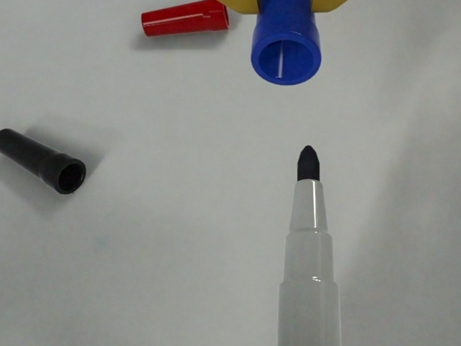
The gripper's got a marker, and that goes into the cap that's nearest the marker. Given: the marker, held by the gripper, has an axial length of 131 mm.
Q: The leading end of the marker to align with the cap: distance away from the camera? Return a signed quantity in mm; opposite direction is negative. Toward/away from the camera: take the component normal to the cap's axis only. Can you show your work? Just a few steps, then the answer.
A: Leading end at (308, 146), cap at (286, 61)
Gap along the axis ≈ 11.6 mm
Pushed straight in, it lands at (307, 102)
Its miss has a component of 41.1 px farther from the camera
Scale that way ≈ 3.43 px/mm
Offset = 41.1 / 3.43 = 12.0 mm
Final answer: -12.0
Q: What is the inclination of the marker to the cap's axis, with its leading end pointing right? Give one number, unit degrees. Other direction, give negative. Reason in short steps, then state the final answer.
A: Leading end at (308, 146)
30 mm back along its center line: (308, 290)
If it were straight, that would be at (312, 283)
The difference has a component of 3.1 px left
At about 5.52 px/mm, that's 3.1 / 5.52 = 0.6 mm
Its tail end leans asin(0.6 / 30) = 1° that way, so its leading end points right
Final answer: 1
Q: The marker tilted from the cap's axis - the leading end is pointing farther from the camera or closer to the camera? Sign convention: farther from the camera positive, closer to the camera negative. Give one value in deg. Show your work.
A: Leading end at (308, 146)
30 mm back along its center line: (308, 290)
If it were straight, that would be at (312, 283)
The difference has a component of 9.0 px farther from the camera
At about 2.02 px/mm, that's 9.0 / 2.02 = 4.5 mm
Its tail end leans asin(4.5 / 30) = 9° that way, so its leading end points closer to the camera
Final answer: -9
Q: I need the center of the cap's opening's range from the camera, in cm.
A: 10.7 cm
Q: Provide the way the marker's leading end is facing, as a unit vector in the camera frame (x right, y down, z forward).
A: [0.00, -0.94, 0.35]
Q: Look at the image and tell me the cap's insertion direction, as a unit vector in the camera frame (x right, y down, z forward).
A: [-0.02, -0.87, 0.49]
